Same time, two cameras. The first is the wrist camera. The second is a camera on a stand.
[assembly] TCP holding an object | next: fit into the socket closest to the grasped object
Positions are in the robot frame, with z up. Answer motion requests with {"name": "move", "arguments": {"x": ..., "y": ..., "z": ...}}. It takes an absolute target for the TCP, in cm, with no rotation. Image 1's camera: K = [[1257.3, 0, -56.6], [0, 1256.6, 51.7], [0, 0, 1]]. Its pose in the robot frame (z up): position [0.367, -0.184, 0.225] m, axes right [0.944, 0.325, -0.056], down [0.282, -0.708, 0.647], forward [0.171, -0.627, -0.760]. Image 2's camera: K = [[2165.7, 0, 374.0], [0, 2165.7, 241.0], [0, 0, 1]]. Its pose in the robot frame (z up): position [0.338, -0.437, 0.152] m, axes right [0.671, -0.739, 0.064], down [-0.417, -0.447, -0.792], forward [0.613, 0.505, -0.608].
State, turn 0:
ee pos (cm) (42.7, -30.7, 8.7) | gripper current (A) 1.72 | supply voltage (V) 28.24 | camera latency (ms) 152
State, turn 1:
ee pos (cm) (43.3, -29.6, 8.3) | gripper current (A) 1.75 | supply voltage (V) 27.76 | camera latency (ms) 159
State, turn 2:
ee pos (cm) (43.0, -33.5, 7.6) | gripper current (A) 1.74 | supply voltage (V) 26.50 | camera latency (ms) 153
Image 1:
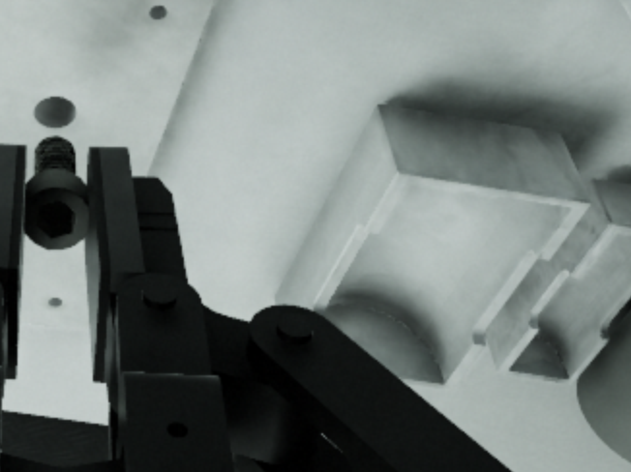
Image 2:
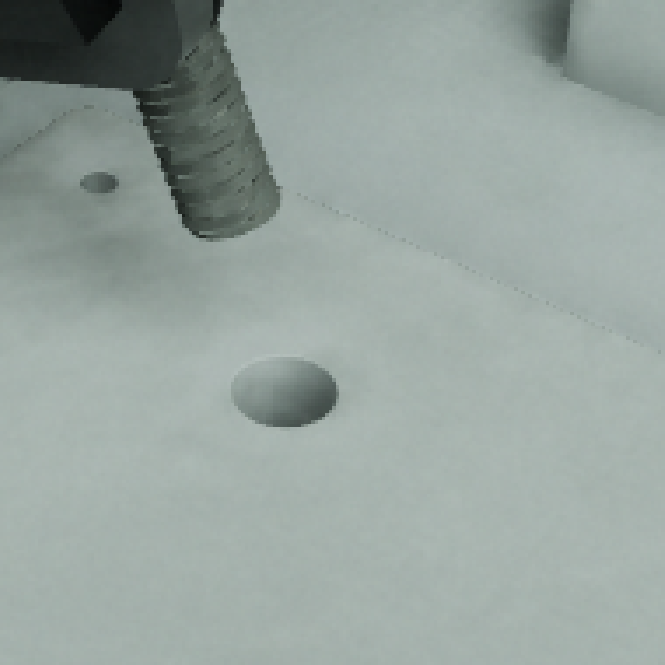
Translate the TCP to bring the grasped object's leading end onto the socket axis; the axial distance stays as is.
{"name": "move", "arguments": {"x": 43.2, "y": -33.9, "z": 7.6}}

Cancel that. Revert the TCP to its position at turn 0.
{"name": "move", "arguments": {"x": 42.7, "y": -30.7, "z": 8.7}}
